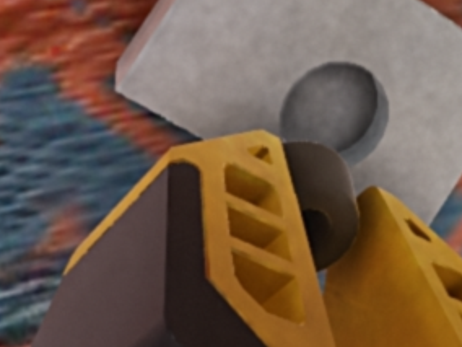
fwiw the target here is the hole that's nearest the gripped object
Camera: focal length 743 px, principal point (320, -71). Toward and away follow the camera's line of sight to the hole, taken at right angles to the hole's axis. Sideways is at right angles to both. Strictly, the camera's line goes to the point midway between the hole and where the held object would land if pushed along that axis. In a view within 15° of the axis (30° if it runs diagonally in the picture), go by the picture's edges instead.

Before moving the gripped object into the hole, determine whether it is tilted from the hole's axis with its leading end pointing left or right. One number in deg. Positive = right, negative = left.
9
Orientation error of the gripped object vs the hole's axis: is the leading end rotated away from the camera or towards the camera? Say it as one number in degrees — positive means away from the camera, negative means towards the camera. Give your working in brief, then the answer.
Leading end at (291, 186)
10 mm back along its center line: (300, 220)
If it were straight, that would be at (302, 209)
The difference has a component of 9.7 px away from the camera
At about 4.48 px/mm, that's 9.7 / 4.48 = 2.2 mm
Its back end leans asin(2.2 / 10) = 13° that way, so its leading end points towards the camera
So: -13
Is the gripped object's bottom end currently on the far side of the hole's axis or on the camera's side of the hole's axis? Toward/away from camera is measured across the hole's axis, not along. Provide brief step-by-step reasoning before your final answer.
Leading end at (291, 186), hole at (335, 116)
Gap along the axis ≈ 11.7 mm
Pushed straight in, it lands at (281, 163)
Its miss has a component of 11.0 px away from the camera
Scale that way ≈ 4.0 px/mm
Offset = 11.0 / 4.0 = 2.8 mm
So: far side
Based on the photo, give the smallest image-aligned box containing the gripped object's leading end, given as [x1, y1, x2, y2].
[232, 138, 349, 232]
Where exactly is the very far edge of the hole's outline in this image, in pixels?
(360, 161)
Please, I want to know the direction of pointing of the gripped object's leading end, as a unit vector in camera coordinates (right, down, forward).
[-0.21, -0.38, 0.90]
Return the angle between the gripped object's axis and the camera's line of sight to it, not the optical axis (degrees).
43
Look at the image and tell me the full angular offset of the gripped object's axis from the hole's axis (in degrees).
15
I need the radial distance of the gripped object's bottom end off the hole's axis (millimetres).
16.2
